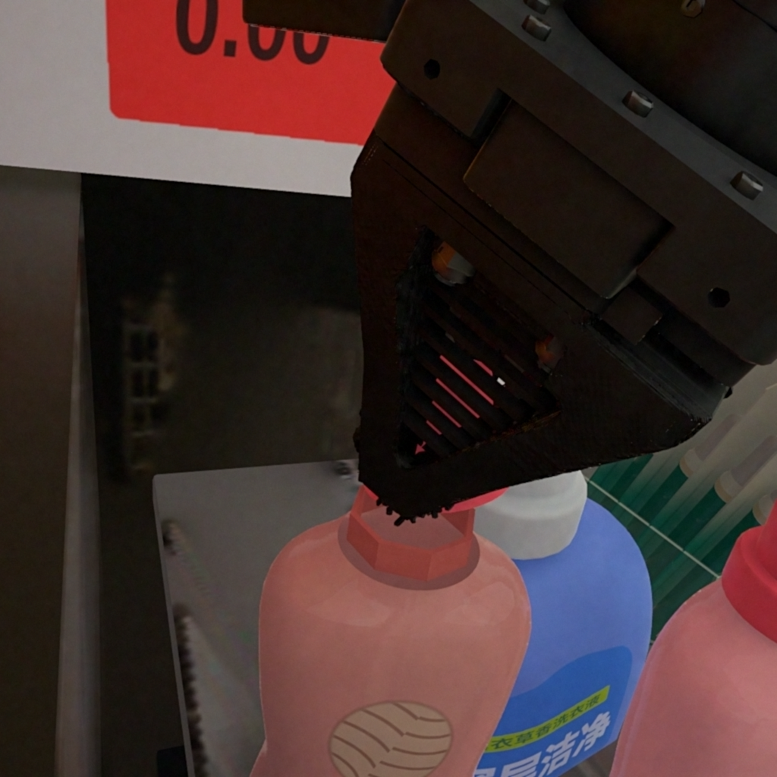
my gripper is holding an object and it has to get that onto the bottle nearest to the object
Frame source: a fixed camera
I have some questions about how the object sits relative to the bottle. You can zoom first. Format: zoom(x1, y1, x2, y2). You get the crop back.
zoom(310, 330, 620, 640)
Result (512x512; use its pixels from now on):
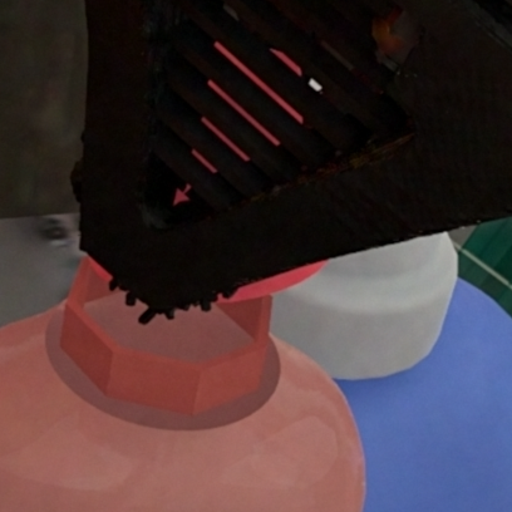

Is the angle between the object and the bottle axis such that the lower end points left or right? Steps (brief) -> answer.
Lower end at (210, 241)
10 mm back along its center line: (206, 179)
If it were straight, that would be at (221, 183)
The difference has a component of 15.5 px left
At about 6.95 px/mm, that's 15.5 / 6.95 = 2.2 mm
Its rear end leans asin(2.2 / 10) = 13° that way, so its lower end points right
=> right

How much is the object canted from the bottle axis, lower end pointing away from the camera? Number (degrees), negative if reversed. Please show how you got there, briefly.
If it were straight, the object would be seen about 57° from end-on
It's seen about 63° from end-on
Its rear end leans 63 - 57 = 6° away from the camera, so its lower end points toward the camera
=> -6

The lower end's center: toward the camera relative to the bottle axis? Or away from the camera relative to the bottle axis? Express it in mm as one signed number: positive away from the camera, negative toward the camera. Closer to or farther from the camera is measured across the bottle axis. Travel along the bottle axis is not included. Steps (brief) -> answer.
Lower end at (210, 241), bottle at (171, 299)
Gap along the axis ≈ 4.8 mm
Pushed straight on, it lands at (205, 267)
Its miss has a component of 38.1 px away from the camera
Scale that way ≈ 3.94 px/mm
Offset = 38.1 / 3.94 = 9.7 mm
=> 9.7

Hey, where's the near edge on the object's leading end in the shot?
(197, 303)

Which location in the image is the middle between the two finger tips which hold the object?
(184, 221)

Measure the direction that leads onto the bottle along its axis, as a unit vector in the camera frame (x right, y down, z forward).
[-0.13, 0.88, 0.45]

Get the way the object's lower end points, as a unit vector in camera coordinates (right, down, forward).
[0.08, 0.94, 0.34]
